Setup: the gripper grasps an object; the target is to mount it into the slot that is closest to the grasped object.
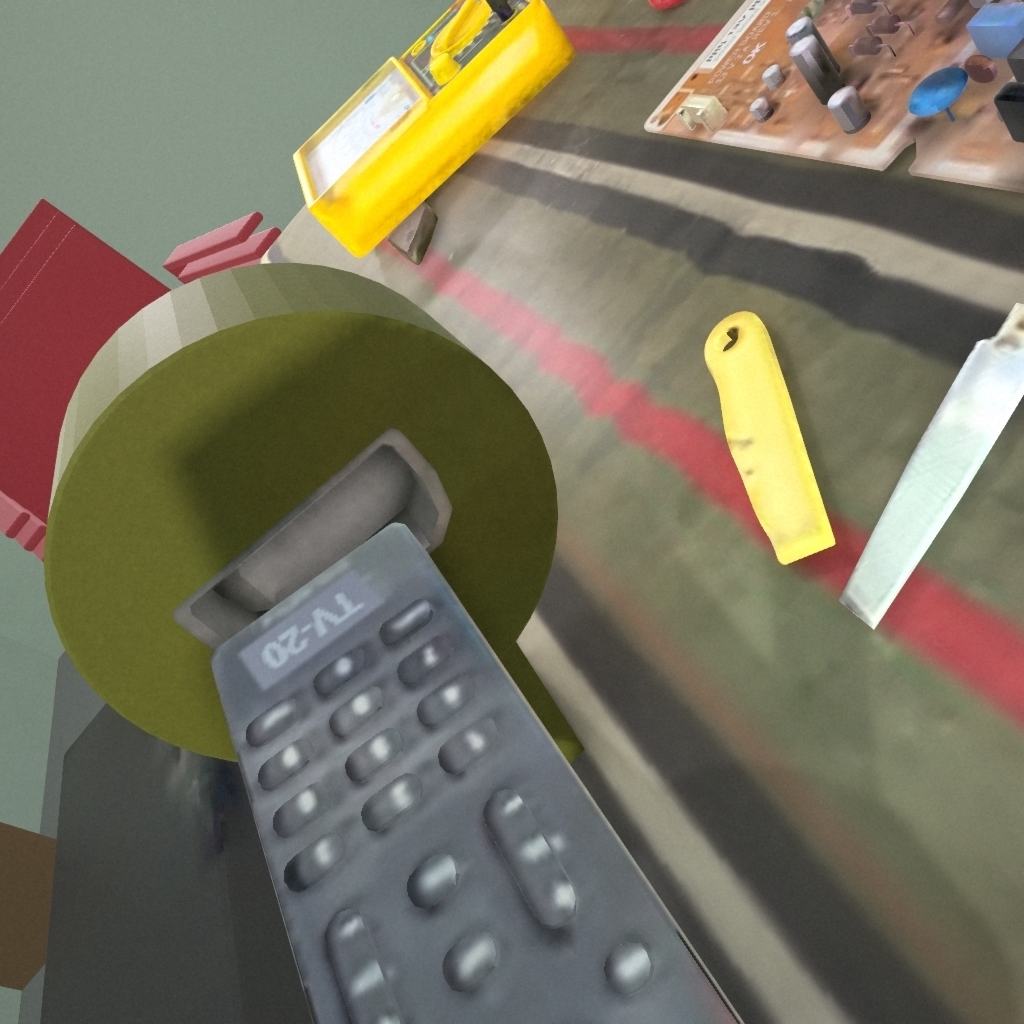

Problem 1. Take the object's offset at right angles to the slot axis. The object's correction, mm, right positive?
2.9 mm
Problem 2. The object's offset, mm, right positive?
-2.9 mm
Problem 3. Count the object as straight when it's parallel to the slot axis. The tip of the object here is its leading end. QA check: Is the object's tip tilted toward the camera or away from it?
The tip is tilted 9° toward the camera.
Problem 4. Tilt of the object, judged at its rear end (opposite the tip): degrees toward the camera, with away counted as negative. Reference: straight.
-9°
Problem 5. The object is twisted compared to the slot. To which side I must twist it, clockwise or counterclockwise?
Counterclockwise
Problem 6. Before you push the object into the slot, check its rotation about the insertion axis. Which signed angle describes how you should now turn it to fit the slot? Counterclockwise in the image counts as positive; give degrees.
+5°
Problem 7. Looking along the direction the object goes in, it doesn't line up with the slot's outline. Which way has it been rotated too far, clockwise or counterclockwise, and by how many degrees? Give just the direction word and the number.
clockwise 5
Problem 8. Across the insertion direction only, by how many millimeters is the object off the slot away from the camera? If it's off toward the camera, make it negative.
+7.7 mm
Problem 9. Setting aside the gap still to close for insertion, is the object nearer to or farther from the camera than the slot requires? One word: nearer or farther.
farther
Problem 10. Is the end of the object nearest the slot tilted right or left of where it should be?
left
